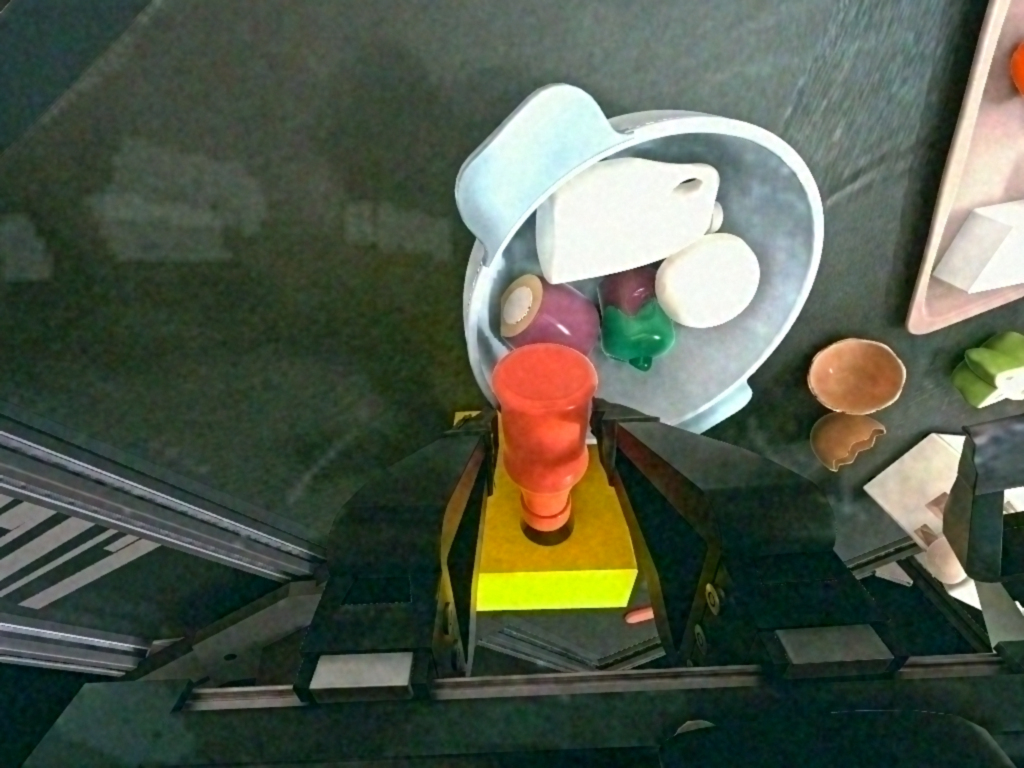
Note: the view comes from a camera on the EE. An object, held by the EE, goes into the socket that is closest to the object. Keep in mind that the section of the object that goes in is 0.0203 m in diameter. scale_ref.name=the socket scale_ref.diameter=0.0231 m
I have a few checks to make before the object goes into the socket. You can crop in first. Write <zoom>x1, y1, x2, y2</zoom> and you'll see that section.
<zoom>450, 370, 690, 610</zoom>
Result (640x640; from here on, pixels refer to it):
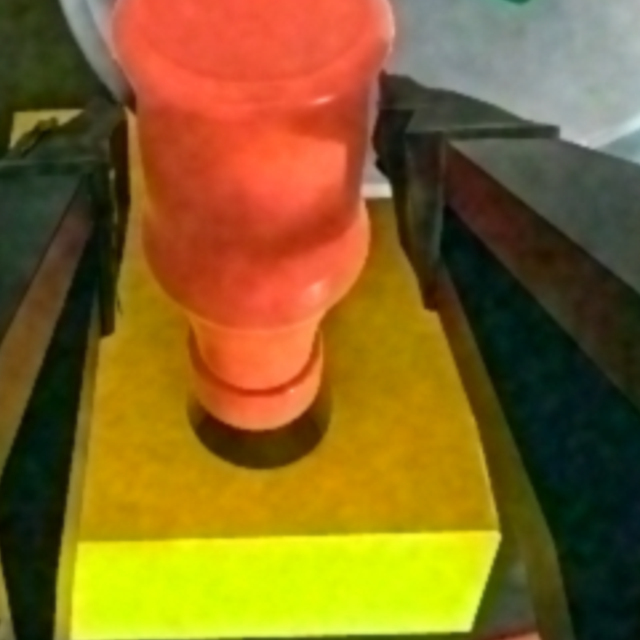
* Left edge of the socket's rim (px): (185, 397)
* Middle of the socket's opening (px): (258, 399)
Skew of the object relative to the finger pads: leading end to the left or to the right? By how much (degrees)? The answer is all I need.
Right, 0.7°
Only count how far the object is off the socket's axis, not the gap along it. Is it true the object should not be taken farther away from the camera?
Yes
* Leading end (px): (255, 374)
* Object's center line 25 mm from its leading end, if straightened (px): (254, 279)
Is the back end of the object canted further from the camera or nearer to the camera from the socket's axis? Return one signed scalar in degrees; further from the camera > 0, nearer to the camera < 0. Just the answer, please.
1.2
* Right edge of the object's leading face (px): (320, 375)
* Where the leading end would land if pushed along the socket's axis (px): (255, 388)
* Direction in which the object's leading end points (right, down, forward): [0.06, 0.75, 0.66]
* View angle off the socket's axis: 29.8°
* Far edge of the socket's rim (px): (258, 335)
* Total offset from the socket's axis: 2.0 mm
